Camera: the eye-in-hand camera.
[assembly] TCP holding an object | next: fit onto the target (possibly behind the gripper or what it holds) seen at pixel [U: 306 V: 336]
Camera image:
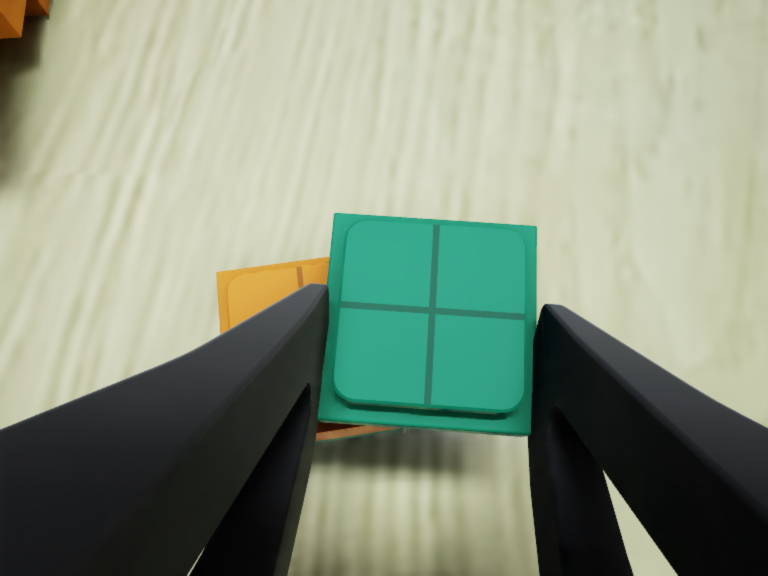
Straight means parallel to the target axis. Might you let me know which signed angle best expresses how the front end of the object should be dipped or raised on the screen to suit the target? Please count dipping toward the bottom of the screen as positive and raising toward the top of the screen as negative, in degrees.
+3°
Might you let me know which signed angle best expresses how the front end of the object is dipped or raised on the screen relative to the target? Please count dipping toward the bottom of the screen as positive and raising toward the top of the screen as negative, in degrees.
-3°
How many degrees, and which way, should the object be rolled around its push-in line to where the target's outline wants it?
13° counterclockwise.
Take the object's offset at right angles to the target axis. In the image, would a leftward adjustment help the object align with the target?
Yes
